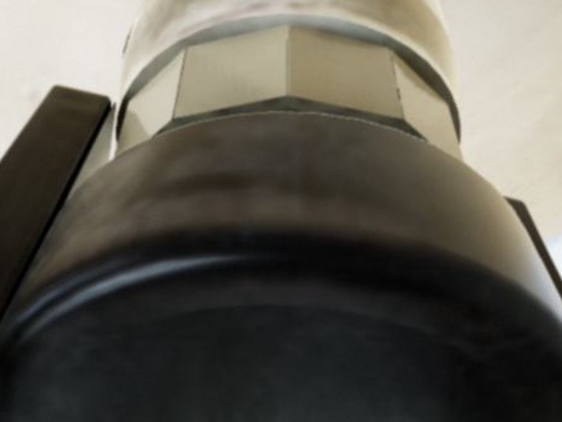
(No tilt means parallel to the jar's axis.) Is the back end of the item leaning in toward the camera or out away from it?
toward
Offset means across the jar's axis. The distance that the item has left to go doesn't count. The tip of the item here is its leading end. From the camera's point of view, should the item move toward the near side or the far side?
Toward the far side.
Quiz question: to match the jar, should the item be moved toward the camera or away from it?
Away from it
